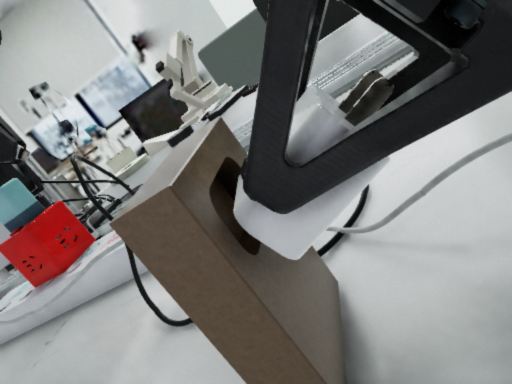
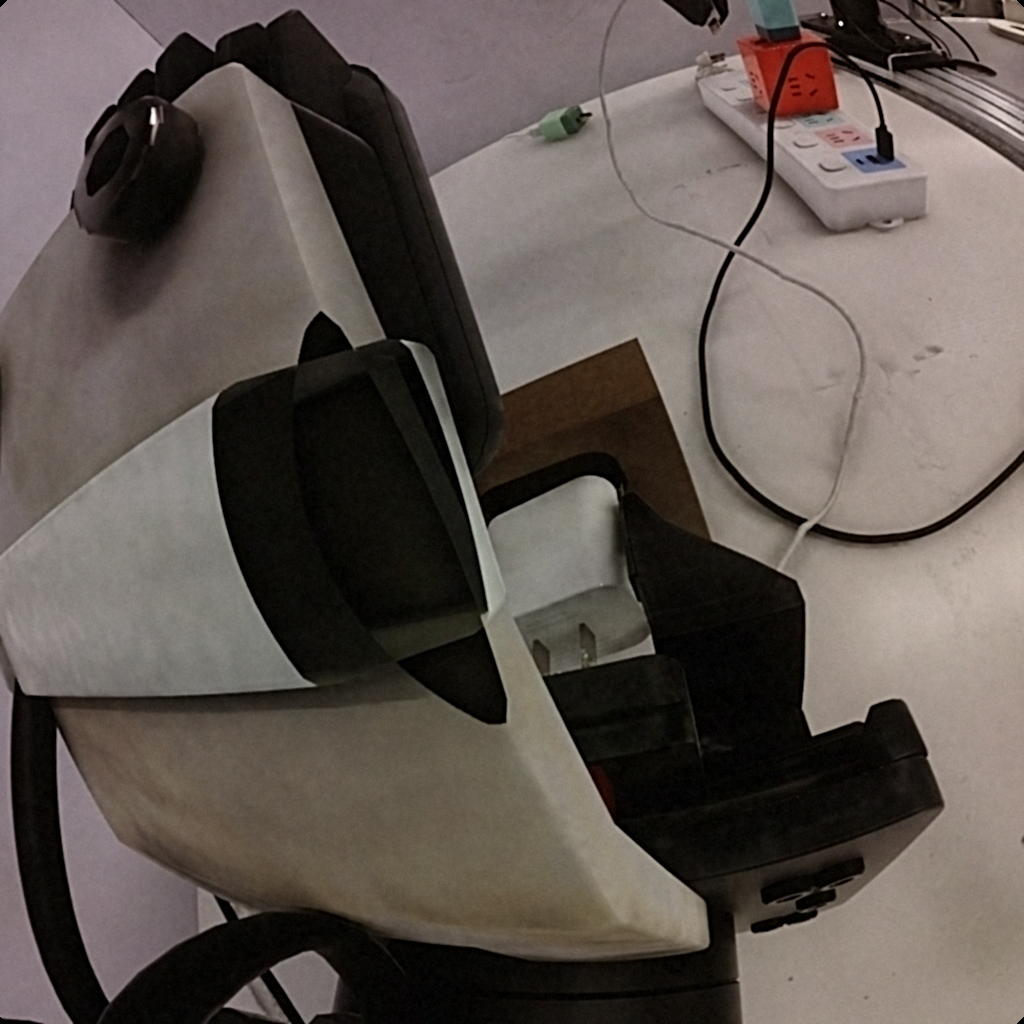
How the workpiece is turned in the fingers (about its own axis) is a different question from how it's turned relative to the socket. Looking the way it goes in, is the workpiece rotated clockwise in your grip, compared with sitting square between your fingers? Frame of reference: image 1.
No
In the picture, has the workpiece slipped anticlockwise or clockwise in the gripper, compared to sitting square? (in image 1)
anticlockwise
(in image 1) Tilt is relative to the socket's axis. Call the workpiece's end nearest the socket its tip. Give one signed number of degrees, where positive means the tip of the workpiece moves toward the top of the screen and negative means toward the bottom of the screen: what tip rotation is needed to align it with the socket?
19
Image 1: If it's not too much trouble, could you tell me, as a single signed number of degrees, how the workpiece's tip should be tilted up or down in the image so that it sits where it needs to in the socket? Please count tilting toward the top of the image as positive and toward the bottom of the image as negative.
+19°
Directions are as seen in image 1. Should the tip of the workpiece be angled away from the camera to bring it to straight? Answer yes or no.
no
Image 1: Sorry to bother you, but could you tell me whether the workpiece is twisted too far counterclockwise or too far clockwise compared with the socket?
Counterclockwise
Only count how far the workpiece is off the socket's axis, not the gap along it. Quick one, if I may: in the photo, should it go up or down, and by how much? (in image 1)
Up, 8 mm
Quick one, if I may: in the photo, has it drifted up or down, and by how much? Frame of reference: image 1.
Down, 8 mm
